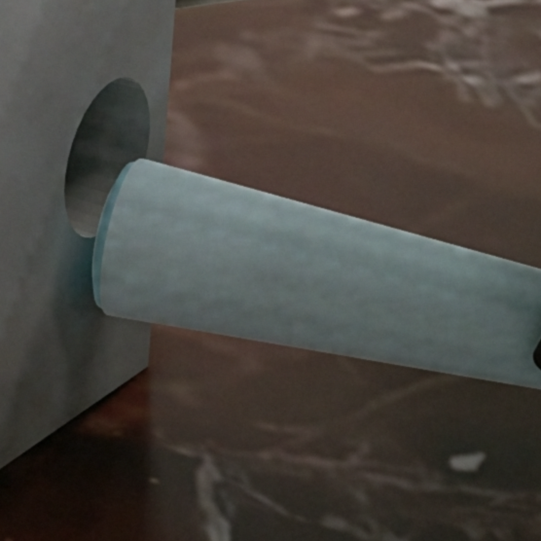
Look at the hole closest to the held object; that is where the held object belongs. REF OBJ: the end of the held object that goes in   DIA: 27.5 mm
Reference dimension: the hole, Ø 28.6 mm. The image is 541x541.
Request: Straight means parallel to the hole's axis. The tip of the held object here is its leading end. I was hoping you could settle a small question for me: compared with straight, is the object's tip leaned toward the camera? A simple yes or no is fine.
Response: Yes
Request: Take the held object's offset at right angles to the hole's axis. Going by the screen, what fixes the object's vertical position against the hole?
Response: Bring it higher
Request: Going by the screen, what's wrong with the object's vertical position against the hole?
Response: It's low
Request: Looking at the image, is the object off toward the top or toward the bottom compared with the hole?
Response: It's off toward the bottom of the image.
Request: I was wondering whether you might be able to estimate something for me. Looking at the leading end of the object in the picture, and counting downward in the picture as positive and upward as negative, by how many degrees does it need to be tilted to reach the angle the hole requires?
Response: -4°
